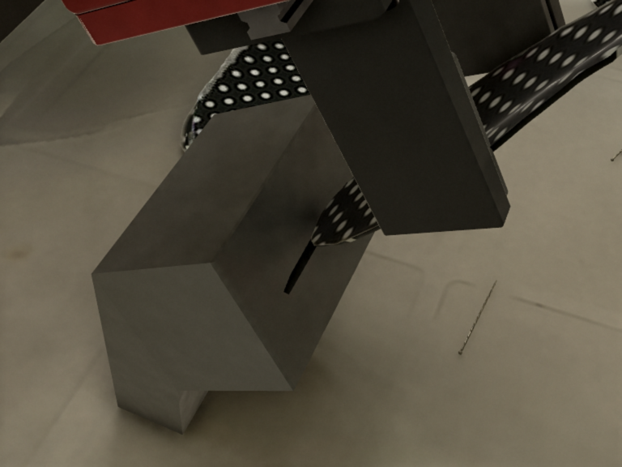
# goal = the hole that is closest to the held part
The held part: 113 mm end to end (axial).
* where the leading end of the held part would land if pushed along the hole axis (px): [317, 221]
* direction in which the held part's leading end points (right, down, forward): [-0.60, 0.37, 0.71]
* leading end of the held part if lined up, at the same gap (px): [320, 234]
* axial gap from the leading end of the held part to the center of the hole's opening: 0.7 mm

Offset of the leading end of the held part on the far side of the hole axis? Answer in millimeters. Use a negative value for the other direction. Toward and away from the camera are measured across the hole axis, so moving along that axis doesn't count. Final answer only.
+0.5
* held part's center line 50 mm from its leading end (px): [444, 141]

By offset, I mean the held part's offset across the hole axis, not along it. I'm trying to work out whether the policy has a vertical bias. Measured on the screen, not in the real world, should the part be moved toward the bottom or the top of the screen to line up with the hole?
Bottom

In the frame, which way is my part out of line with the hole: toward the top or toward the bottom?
top
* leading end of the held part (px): [319, 220]
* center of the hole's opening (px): [318, 235]

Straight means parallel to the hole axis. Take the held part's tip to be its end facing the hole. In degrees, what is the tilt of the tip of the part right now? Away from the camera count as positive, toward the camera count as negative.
+14°
